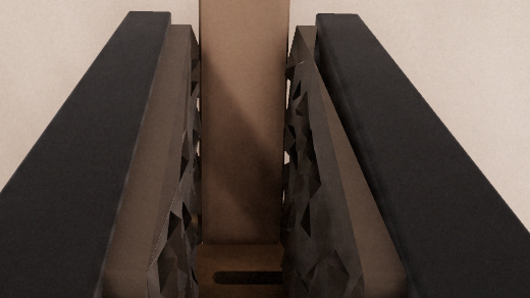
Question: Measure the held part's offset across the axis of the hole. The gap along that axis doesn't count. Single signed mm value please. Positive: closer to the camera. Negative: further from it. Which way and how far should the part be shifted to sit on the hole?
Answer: 2
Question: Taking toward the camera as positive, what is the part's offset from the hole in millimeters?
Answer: -2 mm
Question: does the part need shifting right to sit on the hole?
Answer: yes
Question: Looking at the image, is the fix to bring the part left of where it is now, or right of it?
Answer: The fix is to bring it right.
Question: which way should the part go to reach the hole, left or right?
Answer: right
